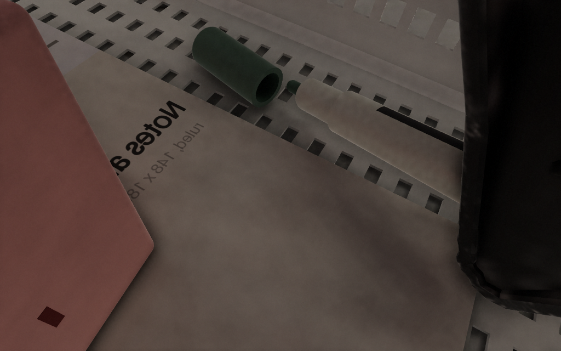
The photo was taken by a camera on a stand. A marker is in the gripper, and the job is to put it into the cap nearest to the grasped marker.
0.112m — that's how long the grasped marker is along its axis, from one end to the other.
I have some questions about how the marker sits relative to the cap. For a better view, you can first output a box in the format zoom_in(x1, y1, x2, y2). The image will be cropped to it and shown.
zoom_in(230, 40, 360, 170)
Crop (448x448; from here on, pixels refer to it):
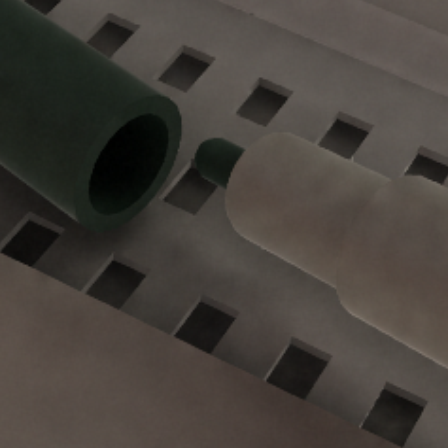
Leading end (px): x=204, y=153

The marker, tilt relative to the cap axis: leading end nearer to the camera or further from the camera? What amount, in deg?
Further, 15°

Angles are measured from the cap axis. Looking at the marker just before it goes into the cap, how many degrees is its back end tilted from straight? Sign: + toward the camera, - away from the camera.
+15°
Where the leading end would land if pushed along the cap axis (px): x=178, y=136

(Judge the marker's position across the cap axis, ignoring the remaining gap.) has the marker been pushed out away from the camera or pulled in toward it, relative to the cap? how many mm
pushed out away from the camera, 5 mm

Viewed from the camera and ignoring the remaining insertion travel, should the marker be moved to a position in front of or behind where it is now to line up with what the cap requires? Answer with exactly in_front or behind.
in_front
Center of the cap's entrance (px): x=129, y=165
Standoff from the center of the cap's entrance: 3 mm

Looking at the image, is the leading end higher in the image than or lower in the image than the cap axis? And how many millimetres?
Higher, 5 mm

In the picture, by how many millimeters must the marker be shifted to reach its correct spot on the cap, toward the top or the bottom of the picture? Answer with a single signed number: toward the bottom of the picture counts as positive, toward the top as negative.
+5 mm
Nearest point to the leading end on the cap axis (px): x=154, y=183
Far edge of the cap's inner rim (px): x=153, y=181
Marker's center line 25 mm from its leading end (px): x=405, y=255

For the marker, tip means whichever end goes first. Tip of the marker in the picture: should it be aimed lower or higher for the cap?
higher

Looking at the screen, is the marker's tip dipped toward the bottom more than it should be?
Yes
